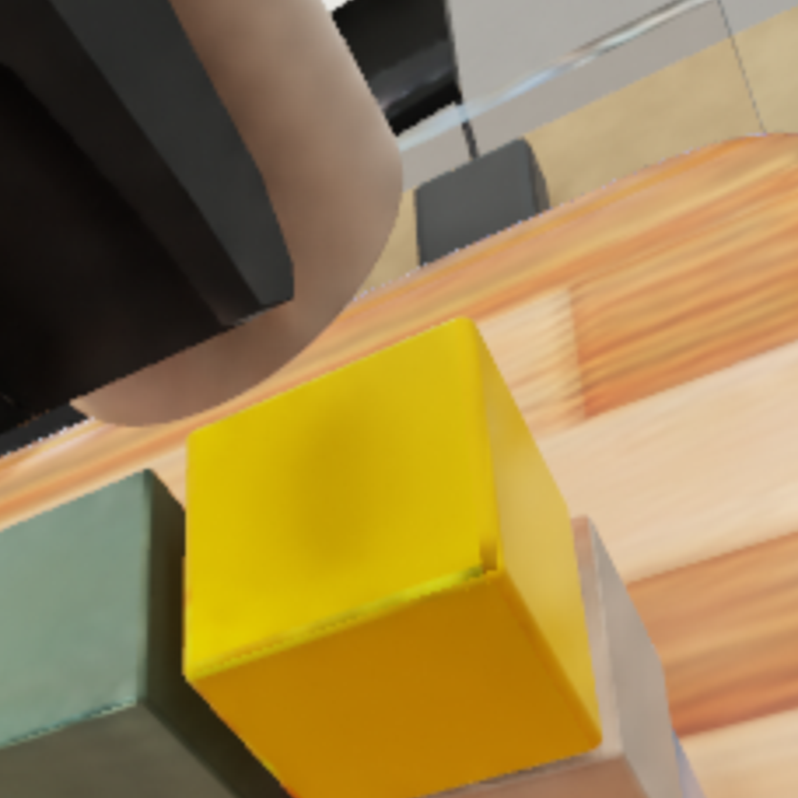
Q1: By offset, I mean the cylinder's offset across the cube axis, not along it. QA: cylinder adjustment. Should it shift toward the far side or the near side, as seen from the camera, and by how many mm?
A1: Far side, 1 mm
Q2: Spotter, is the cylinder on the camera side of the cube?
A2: Yes
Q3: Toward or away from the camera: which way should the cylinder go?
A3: Away from the camera
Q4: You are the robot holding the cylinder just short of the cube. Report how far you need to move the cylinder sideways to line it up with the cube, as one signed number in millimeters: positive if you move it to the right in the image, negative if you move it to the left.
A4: -3 mm
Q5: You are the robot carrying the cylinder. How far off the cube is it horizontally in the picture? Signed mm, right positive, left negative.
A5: +3 mm
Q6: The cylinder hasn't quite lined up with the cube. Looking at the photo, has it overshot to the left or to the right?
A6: It has overshot to the right.
